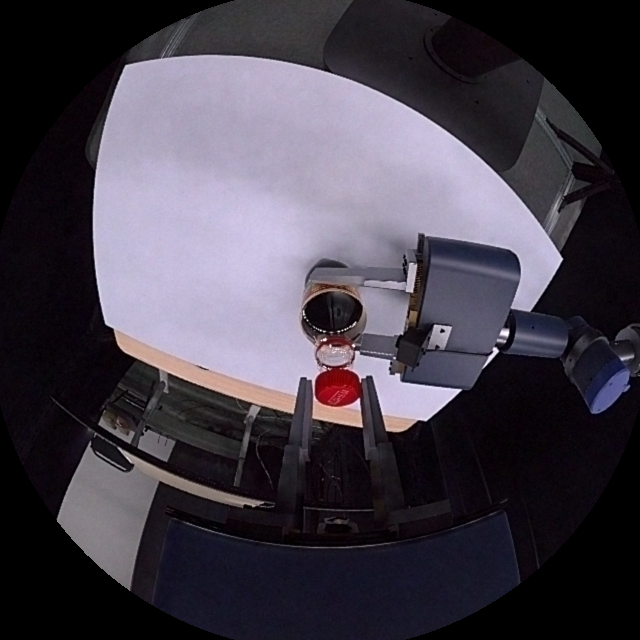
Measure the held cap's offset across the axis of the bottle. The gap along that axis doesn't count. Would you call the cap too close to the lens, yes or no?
Yes

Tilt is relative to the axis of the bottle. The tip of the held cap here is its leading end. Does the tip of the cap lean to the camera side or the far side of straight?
It leans to the camera side, by 6°.

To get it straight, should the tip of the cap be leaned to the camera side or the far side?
Lean it 6° to the far side.

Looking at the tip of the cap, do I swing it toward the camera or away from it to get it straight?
Away
